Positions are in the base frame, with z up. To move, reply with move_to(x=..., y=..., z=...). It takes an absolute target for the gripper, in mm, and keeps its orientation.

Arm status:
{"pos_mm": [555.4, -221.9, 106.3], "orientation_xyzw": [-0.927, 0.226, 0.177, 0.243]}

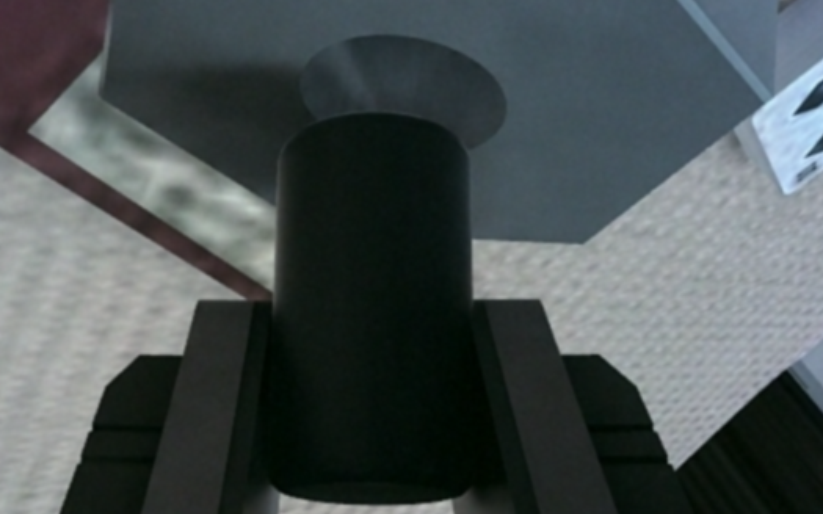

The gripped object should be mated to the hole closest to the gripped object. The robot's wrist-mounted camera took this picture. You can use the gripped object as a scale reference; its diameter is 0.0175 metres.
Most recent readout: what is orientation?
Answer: [-0.927, 0.226, 0.177, 0.243]
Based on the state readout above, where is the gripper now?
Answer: [555.4, -221.9, 106.3]
